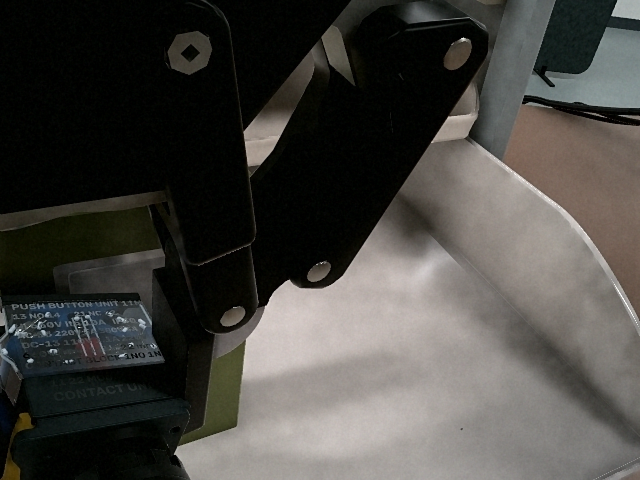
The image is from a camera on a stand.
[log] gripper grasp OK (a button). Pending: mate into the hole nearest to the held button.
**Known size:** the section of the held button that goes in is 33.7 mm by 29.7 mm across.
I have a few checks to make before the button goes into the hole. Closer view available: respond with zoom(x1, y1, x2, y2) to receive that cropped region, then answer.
zoom(0, 100, 380, 480)
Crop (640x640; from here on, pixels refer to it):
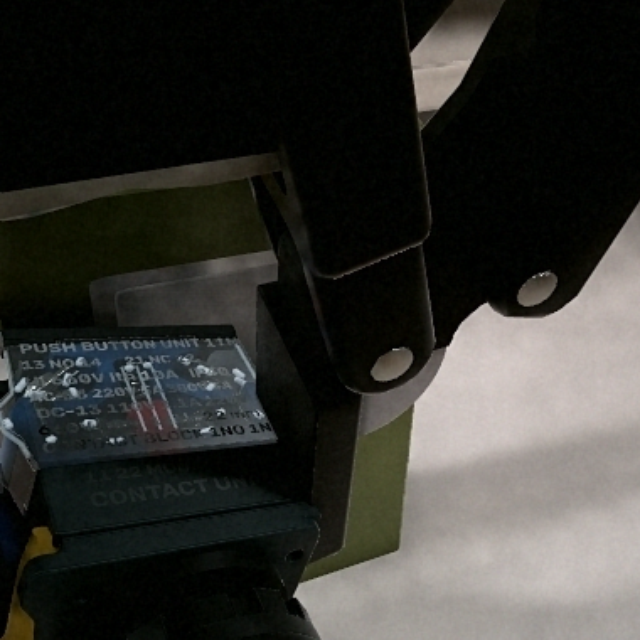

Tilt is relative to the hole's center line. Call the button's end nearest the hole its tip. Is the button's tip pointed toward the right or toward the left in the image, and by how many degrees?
Toward the left, 5°

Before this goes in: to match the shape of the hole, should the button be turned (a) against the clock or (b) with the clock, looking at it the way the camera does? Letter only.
a

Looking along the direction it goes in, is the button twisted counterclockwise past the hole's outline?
No.

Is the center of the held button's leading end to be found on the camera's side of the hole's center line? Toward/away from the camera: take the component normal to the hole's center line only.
yes

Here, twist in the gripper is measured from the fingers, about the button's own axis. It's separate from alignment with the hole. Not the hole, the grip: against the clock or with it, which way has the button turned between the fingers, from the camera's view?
with

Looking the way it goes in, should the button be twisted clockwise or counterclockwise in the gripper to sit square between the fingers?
It should be twisted counterclockwise in the gripper.

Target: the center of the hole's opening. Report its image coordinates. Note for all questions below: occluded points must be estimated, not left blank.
(239, 344)

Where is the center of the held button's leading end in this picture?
(102, 401)

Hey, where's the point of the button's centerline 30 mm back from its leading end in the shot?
(156, 558)

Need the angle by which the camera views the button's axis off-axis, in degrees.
46°

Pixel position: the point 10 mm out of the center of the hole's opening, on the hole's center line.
(254, 386)

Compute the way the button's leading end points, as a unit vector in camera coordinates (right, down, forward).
[-0.52, -0.57, 0.64]

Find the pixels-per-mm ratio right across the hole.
6.5

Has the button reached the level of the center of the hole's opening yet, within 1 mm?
no

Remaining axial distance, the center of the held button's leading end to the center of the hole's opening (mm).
5 mm

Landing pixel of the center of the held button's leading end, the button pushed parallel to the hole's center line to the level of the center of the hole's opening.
(97, 377)
